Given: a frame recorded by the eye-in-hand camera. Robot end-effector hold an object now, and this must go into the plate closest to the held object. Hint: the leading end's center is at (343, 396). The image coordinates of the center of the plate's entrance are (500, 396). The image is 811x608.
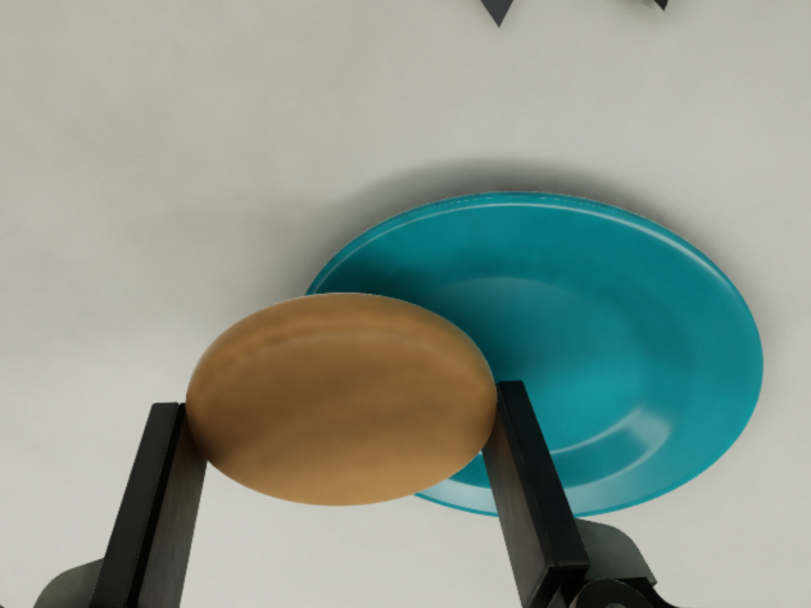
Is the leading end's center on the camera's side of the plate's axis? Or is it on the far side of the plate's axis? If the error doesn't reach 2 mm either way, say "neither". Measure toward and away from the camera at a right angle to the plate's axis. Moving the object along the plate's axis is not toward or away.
neither
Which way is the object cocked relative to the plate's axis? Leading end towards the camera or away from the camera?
Towards
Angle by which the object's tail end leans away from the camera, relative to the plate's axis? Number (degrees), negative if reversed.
3
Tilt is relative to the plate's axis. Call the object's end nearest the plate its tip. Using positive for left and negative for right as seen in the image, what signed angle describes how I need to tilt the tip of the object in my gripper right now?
-15°
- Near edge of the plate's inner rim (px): (553, 222)
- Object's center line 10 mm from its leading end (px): (343, 435)
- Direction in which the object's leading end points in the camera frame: [-0.03, -0.63, 0.77]
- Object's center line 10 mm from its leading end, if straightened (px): (331, 432)
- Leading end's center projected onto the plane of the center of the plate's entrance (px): (353, 366)
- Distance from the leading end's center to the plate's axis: 35.0 mm
